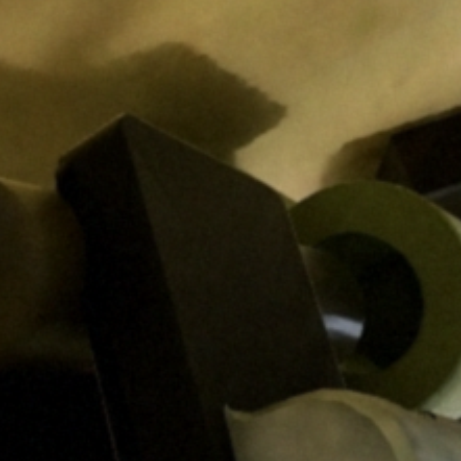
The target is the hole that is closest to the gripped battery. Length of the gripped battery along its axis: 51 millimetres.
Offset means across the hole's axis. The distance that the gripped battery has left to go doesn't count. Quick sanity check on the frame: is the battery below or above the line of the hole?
Below

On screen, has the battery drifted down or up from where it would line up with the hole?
Down

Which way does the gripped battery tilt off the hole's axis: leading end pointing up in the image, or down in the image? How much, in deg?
3° up

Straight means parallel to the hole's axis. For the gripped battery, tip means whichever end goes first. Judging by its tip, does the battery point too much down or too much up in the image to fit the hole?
up

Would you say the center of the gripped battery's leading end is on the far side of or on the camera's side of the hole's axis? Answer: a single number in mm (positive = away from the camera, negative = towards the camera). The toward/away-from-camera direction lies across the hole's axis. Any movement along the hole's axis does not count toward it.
3.1
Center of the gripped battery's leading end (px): [312, 311]

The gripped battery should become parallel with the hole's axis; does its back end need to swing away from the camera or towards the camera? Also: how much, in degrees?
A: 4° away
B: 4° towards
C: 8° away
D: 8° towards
B

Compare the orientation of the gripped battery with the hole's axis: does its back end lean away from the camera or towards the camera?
Away
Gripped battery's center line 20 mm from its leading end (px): [212, 302]
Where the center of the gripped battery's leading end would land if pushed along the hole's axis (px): [325, 313]
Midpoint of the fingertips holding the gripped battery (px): [106, 228]
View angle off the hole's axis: 21°
